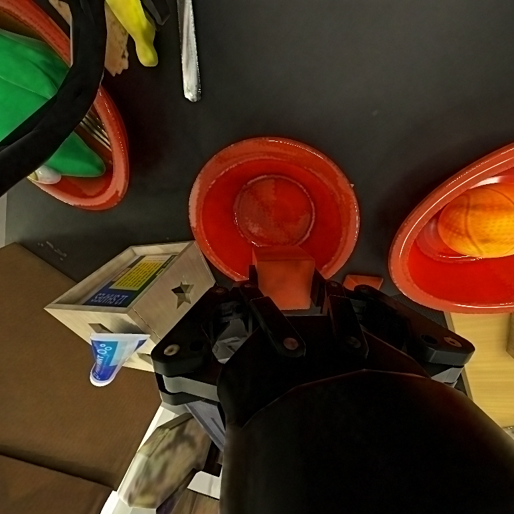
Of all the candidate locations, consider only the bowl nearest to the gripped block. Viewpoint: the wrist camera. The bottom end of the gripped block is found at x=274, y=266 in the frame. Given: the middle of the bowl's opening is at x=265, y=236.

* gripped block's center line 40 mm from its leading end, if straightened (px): x=267, y=295
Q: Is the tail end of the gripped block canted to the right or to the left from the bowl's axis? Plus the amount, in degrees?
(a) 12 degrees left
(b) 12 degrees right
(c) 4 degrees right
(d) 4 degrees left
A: b
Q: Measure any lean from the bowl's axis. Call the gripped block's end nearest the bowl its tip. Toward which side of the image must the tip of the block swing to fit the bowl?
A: Right
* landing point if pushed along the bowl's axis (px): x=277, y=256
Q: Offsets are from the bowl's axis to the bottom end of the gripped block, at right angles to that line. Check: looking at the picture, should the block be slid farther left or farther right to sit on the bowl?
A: Farther left
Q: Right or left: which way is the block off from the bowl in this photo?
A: It's off to the right.
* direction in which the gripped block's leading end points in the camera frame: [-0.05, -0.37, 0.93]
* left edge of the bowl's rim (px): x=199, y=217
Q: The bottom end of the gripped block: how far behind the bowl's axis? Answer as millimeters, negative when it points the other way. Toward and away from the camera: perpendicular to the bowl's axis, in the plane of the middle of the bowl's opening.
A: 21.0
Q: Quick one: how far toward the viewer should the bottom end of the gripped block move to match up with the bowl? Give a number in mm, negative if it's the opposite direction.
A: 21.0
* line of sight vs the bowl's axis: 33 degrees
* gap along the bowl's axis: 18.9 mm
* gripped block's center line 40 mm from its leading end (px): x=281, y=286
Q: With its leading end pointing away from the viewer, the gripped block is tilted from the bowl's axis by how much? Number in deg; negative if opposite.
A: 19
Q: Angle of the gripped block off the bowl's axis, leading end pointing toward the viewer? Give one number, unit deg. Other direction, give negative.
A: -19
